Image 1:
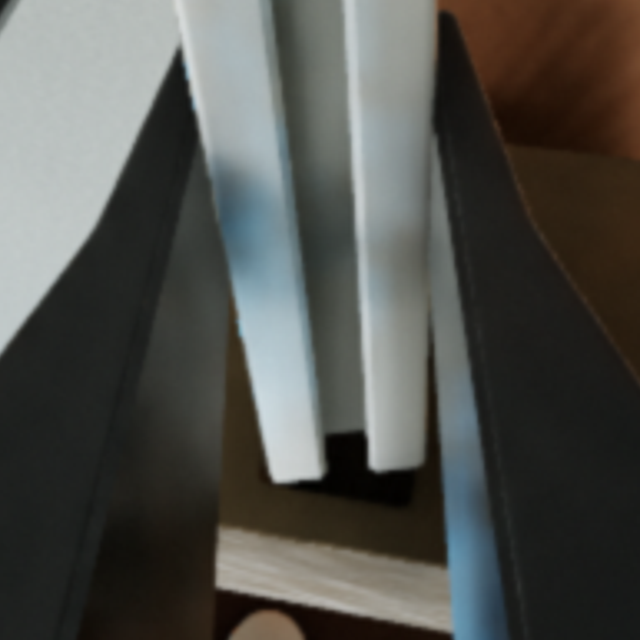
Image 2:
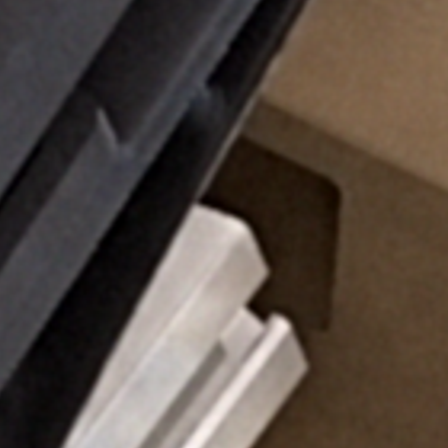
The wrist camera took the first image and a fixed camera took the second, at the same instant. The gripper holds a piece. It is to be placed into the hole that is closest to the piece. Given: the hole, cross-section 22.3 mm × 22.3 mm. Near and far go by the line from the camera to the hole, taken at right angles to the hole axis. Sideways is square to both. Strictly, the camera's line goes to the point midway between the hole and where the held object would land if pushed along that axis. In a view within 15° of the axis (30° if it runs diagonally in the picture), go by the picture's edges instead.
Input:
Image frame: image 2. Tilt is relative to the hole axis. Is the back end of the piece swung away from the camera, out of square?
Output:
Yes

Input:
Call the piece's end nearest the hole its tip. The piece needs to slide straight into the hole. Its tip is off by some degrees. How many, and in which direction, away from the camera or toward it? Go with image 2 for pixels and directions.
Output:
7.7 degrees, toward the camera.

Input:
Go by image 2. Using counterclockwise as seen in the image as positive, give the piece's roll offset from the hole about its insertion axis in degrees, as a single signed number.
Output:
16.7

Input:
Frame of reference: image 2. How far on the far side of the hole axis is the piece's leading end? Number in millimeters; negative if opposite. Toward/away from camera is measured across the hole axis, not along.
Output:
-0.1
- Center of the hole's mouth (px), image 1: (346,415)
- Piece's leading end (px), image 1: (341,399)
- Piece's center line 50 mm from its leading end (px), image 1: (323,193)
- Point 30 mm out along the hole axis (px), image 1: (321,338)
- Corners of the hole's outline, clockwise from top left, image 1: (289,331), (433,352), (409,509), (255,482)
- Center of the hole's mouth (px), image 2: (227,207)
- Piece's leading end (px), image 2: (182,264)
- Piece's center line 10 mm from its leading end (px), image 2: (119,347)
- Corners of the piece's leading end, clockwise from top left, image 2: (53,153), (246,223), (310,374), (120,303)
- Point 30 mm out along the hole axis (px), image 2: (50,441)
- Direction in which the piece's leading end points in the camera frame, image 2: [0.56, -0.73, 0.40]
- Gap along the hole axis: 7.5 mm
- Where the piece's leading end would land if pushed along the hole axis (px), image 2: (226,206)
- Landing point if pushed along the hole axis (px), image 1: (346,416)
